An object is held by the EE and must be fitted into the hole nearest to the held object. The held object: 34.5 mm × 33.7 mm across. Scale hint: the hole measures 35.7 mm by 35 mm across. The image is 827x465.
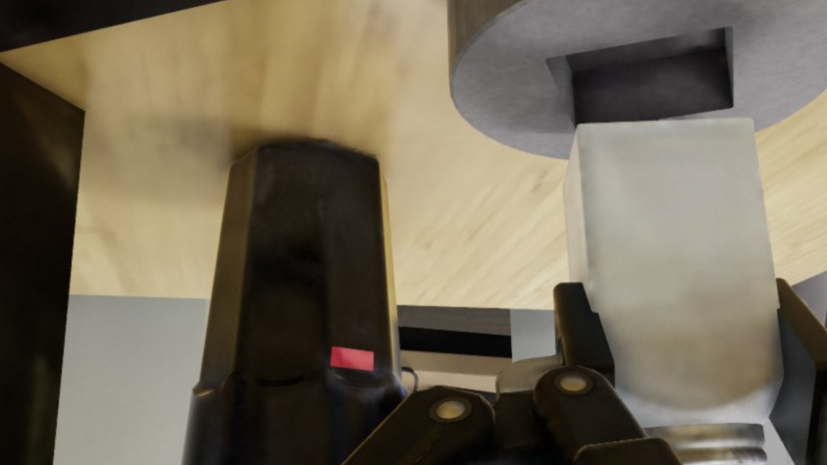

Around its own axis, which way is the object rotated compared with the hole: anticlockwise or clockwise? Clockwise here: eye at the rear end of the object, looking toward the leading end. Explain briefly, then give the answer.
Across its leading end, its midline runs from (568, 156) to (729, 149)
Matched to the hole, that would run from (569, 164) to (732, 140)
So it's rolled about 16° clockwise
So: Clockwise
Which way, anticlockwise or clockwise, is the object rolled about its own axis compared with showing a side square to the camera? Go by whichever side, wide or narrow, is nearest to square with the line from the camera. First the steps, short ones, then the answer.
Across its leading end, its midline runs from (568, 156) to (729, 149)
Square to the camera, that would run from (569, 163) to (732, 142)
So it's rolled about 13° clockwise
So: Clockwise
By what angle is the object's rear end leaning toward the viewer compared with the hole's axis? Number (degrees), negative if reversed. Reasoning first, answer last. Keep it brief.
If it were straight, the object would be seen about 67° from end-on
It's seen about 68° from end-on
Its rear end leans 68 - 67 = 1° away from the viewer, so its leading end points toward the viewer
So: -1
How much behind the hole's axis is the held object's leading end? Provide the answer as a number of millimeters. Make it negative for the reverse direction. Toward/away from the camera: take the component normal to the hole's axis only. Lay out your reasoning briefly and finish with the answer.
Leading end at (649, 153), hole at (645, 84)
Gap along the axis ≈ 12.6 mm
Pushed straight in, it lands at (644, 99)
Its miss has a component of 14.4 px away from the viewer
Scale that way ≈ 2.17 px/mm
Offset = 14.4 / 2.17 = 6.6 mm
So: +6.6
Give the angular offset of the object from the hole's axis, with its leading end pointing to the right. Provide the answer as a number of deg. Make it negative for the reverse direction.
0
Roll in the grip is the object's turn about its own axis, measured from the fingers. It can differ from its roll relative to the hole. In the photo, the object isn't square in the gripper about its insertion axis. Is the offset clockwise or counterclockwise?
Clockwise
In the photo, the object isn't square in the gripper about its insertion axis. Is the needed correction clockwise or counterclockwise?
Counterclockwise
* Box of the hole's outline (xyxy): [544, 25, 733, 131]
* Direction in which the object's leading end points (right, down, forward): [-0.05, -0.96, 0.27]
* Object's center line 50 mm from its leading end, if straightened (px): (673, 388)
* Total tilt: 1 degree
